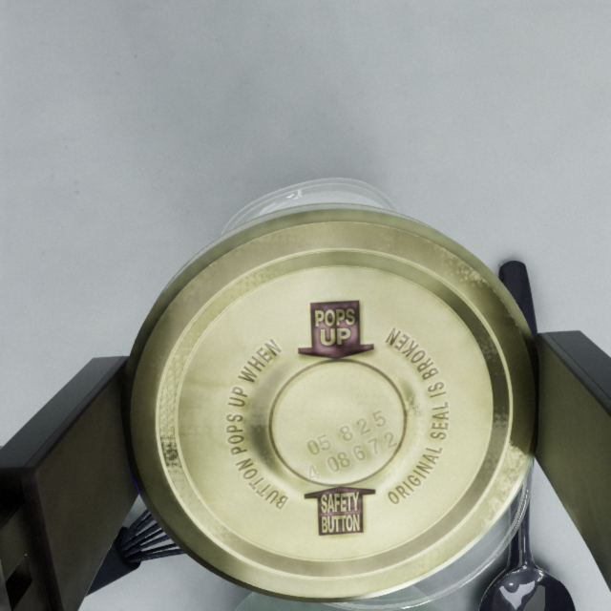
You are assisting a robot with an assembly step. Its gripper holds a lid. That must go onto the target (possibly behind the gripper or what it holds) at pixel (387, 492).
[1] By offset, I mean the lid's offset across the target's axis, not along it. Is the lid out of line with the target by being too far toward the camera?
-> Yes

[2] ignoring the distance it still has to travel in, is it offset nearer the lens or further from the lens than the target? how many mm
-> nearer the lens, 26.4 mm

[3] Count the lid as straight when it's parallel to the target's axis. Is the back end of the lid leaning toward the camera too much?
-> Yes

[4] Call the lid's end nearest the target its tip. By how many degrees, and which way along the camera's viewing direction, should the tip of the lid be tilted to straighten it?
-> 3° toward the camera

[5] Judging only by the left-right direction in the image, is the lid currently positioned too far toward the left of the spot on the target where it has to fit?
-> Yes

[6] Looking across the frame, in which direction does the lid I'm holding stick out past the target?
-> To the left.

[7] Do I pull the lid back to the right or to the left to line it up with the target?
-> right
